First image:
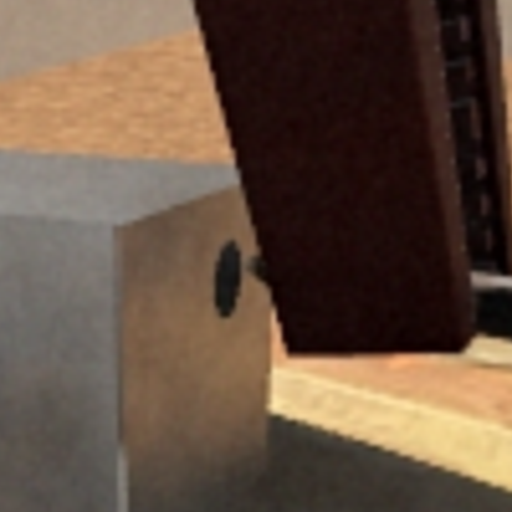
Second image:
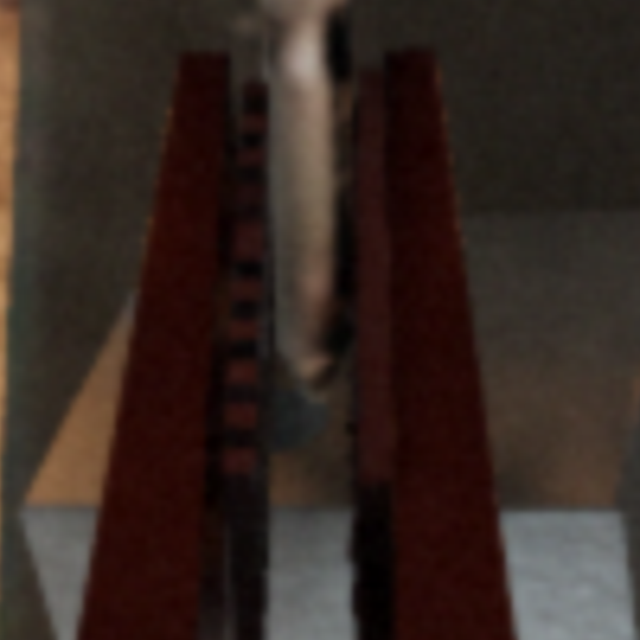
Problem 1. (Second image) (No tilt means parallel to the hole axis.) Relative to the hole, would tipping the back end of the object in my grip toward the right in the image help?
No

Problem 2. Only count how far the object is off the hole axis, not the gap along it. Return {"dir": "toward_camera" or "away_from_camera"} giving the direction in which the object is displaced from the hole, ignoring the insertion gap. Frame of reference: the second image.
{"dir": "toward_camera"}

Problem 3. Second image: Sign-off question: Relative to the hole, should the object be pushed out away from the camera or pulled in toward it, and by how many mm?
Out away from the camera, 5 mm

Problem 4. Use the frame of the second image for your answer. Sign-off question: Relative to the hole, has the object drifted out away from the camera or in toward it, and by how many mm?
In toward the camera, 5 mm

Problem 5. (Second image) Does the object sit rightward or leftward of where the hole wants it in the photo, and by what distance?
Rightward, 4 mm
